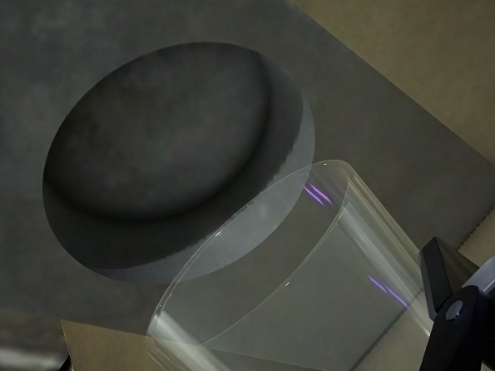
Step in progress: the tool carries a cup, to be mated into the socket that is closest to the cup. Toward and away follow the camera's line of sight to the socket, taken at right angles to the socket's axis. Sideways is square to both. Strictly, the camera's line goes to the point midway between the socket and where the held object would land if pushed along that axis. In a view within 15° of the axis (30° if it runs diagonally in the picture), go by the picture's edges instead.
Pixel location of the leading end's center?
(257, 262)

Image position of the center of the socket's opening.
(191, 176)

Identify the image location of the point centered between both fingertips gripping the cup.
(373, 345)

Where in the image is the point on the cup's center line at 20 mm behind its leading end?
(305, 313)

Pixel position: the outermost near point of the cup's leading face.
(238, 208)

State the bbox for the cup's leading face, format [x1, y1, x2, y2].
[144, 158, 352, 358]

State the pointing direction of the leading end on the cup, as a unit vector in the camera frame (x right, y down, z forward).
[-0.66, -0.64, 0.40]

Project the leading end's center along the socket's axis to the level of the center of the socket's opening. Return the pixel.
(233, 225)

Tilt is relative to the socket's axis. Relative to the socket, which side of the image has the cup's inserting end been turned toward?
Left

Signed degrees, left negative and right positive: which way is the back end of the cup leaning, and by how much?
+10°

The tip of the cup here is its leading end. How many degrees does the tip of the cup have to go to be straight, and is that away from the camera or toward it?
23°, away from the camera

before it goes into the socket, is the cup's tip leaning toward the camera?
yes

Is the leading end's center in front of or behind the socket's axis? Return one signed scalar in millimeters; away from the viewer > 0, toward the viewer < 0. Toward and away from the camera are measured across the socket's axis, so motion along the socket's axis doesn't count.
+25.0

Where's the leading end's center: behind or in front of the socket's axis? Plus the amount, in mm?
25.0 mm behind

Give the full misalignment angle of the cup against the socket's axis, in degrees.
25
